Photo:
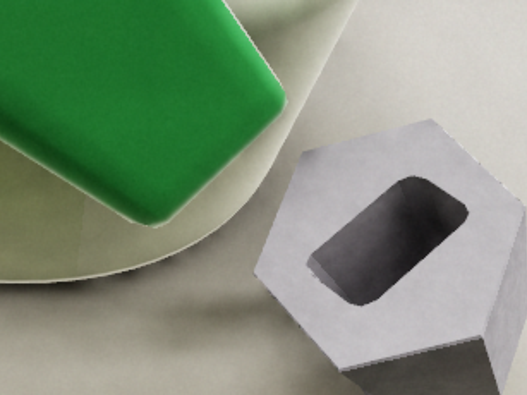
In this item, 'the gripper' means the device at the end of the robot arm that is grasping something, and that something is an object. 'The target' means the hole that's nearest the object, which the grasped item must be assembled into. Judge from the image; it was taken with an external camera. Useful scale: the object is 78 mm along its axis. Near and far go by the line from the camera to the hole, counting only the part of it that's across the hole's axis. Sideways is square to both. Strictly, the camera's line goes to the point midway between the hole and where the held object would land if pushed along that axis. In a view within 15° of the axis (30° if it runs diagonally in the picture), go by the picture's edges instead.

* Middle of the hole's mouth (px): (387,238)
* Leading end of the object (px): (199,151)
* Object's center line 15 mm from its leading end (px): (73,35)
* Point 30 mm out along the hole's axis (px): (308,95)
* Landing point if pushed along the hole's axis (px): (307,266)
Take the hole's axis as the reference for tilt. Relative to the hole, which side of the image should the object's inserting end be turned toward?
Left
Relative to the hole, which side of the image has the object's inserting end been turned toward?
Right
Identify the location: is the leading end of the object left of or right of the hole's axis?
Left
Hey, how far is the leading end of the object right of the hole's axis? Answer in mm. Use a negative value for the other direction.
-13.0
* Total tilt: 4 deg
